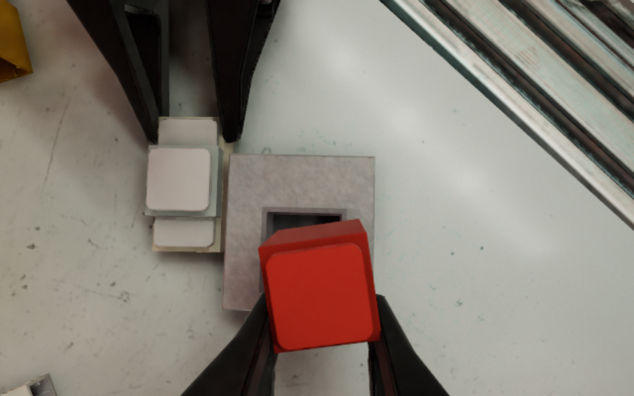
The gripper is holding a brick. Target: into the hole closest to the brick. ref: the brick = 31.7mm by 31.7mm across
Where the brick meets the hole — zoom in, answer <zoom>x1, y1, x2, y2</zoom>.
<zoom>210, 216, 390, 396</zoom>
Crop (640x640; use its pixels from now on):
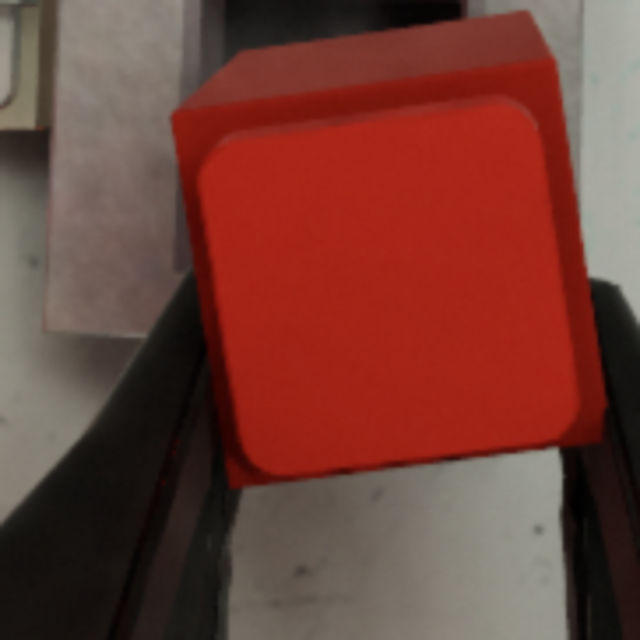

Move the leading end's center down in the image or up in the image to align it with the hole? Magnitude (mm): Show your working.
Leading end at (405, 174), hole at (330, 122)
Gap along the axis ≈ 19.0 mm
Pushed straight in, it lands at (406, 163)
Its miss has a component of 40.4 px down in the image
Scale that way ≈ 8.31 px/mm
Offset = 40.4 / 8.31 = 4.9 mm
Answer: 4.9 mm up

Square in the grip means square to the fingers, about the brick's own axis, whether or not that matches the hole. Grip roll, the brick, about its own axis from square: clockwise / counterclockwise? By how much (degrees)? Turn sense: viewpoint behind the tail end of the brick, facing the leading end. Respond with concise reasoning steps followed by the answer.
Across its leading end, its midline runs from (261, 194) to (551, 154)
Square in the fingers, that would run from (259, 169) to (552, 180)
So it's rolled about 10° counterclockwise
Answer: 10° counterclockwise

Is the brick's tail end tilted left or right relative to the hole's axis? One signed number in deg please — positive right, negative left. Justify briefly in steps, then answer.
Leading end at (405, 174)
30 mm back along its center line: (394, 250)
If it were straight, that would be at (403, 200)
The difference has a component of 9.6 px left
At about 11.51 px/mm, that's 9.6 / 11.51 = 0.8 mm
Its tail end leans asin(0.8 / 30) = 2° that way, so its leading end points right
Answer: -2

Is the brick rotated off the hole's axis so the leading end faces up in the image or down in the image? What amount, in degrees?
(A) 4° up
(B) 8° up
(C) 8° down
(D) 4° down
B

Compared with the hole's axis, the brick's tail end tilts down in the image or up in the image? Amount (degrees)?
8° down

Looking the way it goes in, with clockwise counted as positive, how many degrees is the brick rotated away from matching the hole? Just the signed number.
-10

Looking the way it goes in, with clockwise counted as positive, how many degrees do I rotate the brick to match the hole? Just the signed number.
+10
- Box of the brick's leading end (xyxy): [238, 9, 572, 337]
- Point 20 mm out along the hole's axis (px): (320, 129)
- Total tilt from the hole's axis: 8°
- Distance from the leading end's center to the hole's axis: 10.4 mm
